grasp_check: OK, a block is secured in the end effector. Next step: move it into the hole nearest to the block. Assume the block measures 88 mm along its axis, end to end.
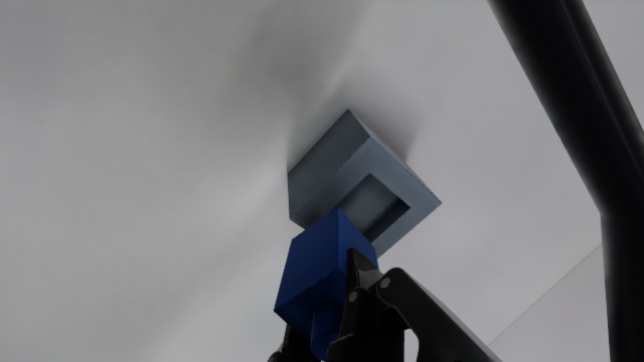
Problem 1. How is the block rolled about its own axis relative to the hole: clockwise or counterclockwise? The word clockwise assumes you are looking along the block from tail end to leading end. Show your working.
Across its leading end, its midline runs from (310, 259) to (356, 227)
Matched to the hole, that would run from (313, 261) to (354, 225)
So it's rolled about 8° clockwise
Answer: clockwise
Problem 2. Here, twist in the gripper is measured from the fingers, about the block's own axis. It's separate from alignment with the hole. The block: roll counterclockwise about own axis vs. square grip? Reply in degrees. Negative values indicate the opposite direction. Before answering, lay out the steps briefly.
Across its leading end, its midline runs from (310, 259) to (356, 227)
Square in the fingers, that would run from (313, 261) to (354, 224)
So it's rolled about 8° clockwise
Answer: -8
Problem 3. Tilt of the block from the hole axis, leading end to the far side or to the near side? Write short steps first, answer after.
Leading end at (333, 243)
50 mm back along its center line: (332, 290)
If it were straight, that would be at (346, 297)
The difference has a component of 9.5 px to the near side
At about 1.18 px/mm, that's 9.5 / 1.18 = 8.1 mm
Its tail end leans asin(8.1 / 50) = 9° that way, so its leading end points to the far side
Answer: far side
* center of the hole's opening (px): (368, 212)
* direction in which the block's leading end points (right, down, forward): [0.05, -0.36, 0.93]
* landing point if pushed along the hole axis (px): (328, 225)
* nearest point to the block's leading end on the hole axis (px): (376, 229)
